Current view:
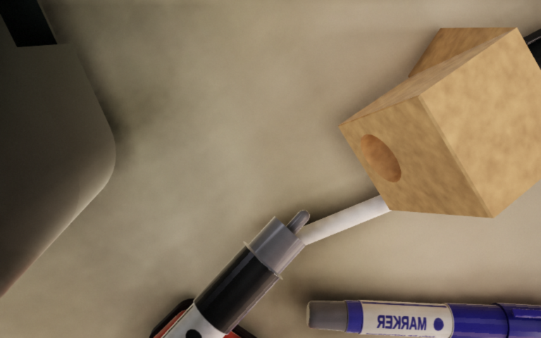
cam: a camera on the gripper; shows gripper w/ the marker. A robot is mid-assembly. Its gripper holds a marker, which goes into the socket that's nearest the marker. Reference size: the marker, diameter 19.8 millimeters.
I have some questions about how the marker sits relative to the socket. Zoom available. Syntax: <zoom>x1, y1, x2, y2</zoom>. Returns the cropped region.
<zoom>110, 8, 440, 338</zoom>
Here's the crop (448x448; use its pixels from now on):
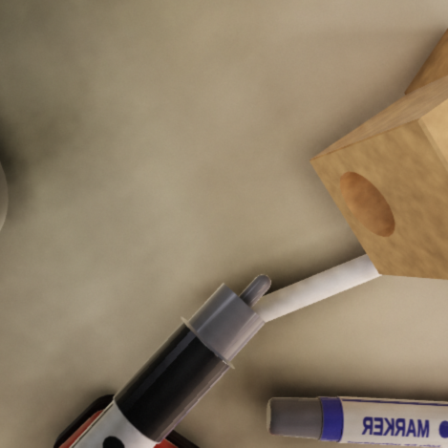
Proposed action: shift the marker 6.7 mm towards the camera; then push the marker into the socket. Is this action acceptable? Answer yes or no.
No. Swing the marker's tail end 11° up in the image and 10° towards the camera, pivoting on its leading end. Then make that move, and push it straight in.
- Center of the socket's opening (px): (366, 204)
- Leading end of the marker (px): (268, 276)
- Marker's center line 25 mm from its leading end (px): (204, 345)
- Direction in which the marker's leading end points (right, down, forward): [0.68, -0.73, 0.08]
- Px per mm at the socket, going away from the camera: 1.7
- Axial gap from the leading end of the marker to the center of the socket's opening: 32.3 mm
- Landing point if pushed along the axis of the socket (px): (358, 211)
